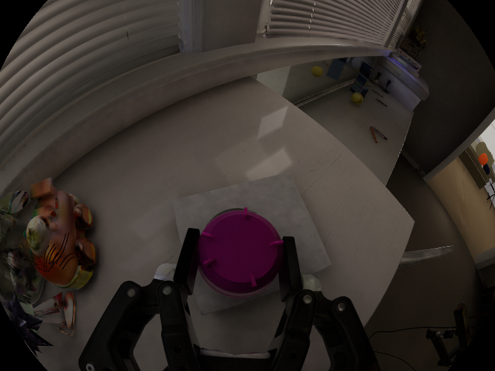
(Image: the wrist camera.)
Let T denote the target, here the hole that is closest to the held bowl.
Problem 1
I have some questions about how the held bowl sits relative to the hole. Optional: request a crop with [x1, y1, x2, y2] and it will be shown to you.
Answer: [150, 170, 350, 370]
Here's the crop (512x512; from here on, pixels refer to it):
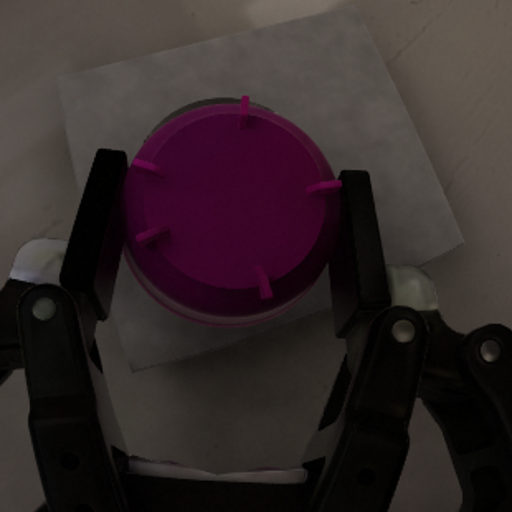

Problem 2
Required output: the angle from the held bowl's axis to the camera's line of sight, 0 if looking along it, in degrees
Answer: 10

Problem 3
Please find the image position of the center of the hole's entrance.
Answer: (227, 186)

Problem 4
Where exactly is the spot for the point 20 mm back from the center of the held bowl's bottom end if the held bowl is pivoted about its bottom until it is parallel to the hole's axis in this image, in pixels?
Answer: (233, 209)

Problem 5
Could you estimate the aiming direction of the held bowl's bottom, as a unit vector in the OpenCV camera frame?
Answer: [-0.10, 0.51, 0.86]

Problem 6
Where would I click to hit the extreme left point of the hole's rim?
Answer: (131, 181)

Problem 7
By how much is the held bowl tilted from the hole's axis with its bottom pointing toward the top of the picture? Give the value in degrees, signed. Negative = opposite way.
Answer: -1

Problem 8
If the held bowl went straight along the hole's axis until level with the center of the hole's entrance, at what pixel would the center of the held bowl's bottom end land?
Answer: (221, 230)

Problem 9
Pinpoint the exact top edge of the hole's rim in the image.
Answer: (228, 97)

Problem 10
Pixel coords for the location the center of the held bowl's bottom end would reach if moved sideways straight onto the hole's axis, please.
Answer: (233, 169)

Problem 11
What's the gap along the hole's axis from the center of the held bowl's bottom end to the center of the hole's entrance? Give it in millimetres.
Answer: Unclear from nearly end-on: roughly 21 to 38 mm. A look from the side would help.

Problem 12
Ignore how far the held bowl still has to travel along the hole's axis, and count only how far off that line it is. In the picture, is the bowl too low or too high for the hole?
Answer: It's too low in the picture.

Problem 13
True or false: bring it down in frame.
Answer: False

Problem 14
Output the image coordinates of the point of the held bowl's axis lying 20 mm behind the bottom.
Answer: (231, 207)
